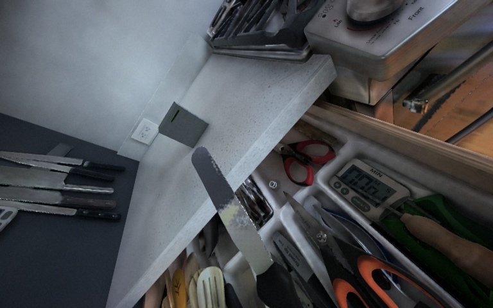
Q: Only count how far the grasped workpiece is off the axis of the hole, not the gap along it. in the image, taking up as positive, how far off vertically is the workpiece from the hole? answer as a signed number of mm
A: -4.0 mm
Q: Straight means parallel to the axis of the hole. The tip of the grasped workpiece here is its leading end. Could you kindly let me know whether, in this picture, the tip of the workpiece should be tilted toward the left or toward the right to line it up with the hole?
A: The tip should be tilted toward the right.
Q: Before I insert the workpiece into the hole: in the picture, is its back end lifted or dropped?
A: Dropped
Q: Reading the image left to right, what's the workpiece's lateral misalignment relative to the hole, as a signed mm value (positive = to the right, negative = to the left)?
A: +3.1 mm
